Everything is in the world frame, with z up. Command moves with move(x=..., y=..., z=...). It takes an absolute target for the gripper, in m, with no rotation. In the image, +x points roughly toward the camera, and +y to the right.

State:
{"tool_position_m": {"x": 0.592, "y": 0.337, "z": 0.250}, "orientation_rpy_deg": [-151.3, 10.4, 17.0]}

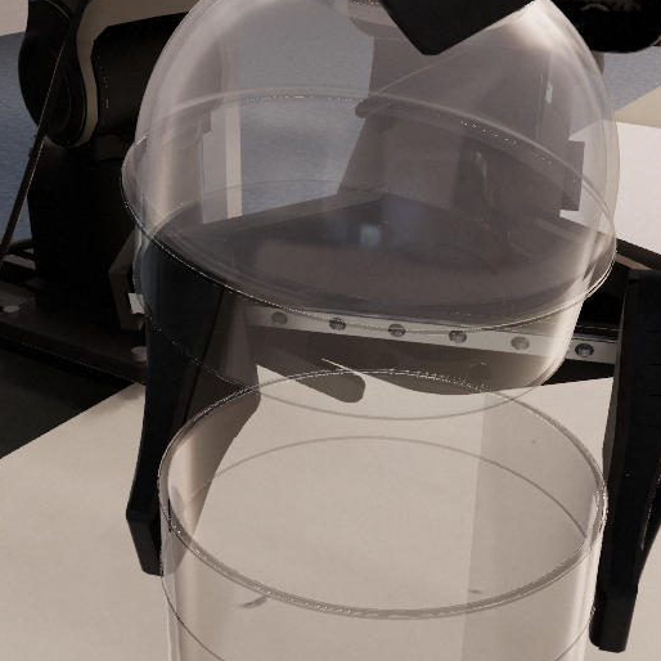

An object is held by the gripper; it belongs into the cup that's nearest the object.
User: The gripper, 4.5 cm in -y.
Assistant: move(x=0.592, y=0.292, z=0.250)

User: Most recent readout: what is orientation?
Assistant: [-151.3, 10.4, 17.0]
